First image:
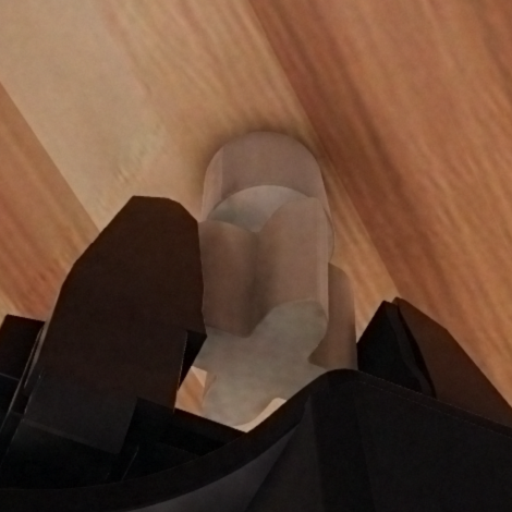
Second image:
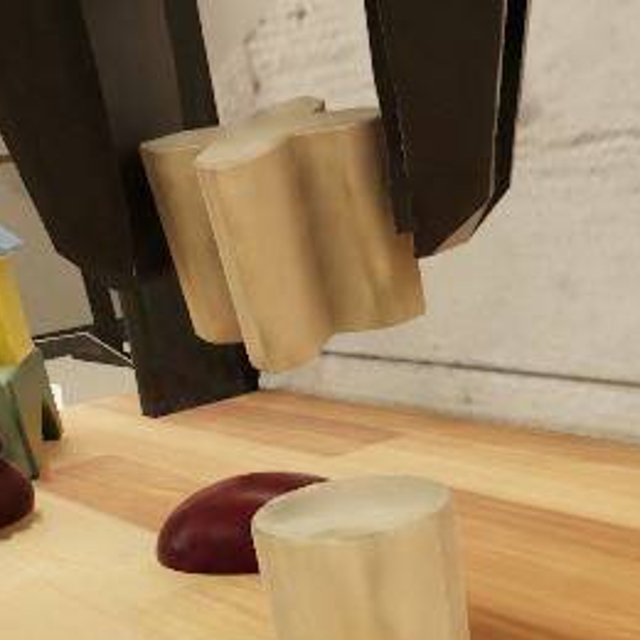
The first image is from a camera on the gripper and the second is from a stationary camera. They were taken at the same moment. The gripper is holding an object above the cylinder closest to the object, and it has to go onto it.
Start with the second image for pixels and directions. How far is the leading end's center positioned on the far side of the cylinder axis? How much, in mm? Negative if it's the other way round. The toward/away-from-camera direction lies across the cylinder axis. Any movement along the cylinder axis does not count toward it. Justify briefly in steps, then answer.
The second image: leading end at [309, 323], cylinder at [351, 503]
The first image: leading end at [270, 261], cylinder at [267, 245]
Let g be the gap along the axis, d the offset away from the second image's camera, and s the offset to the right in the second image
s ≈ -1.7 mm
In the second image it looks 25.0 mm out along the axis: 0.96 g + 0.29 d = 25.0
In the first image it looks 2.9 mm out along the axis: 0.5 g - 0.85 d + 0.17 s = 2.9
Solving: g = 23.1 mm, d = 9.8 mm
So: 9.8
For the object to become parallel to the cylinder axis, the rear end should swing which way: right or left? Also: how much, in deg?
4° right
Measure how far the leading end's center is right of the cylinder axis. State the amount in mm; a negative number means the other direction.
-1.7
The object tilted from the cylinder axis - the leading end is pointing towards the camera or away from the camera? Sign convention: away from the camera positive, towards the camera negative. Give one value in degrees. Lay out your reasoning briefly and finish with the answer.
If it were straight, the object would be seen about 82° from end-on
It's seen about 71° from end-on
Its rear end leans 82 - 71 = 11° towards the camera, so its leading end points away from the camera
So: 11
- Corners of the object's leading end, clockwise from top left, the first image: [180, 225], [318, 193], [356, 295], [227, 321]
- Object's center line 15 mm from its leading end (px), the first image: [265, 323]
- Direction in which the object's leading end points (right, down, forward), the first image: [0.06, -0.53, 0.84]
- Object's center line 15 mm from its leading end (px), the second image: [282, 209]
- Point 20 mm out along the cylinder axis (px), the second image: [327, 357]
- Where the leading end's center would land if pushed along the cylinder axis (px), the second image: [336, 485]
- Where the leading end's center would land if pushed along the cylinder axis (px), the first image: [265, 202]
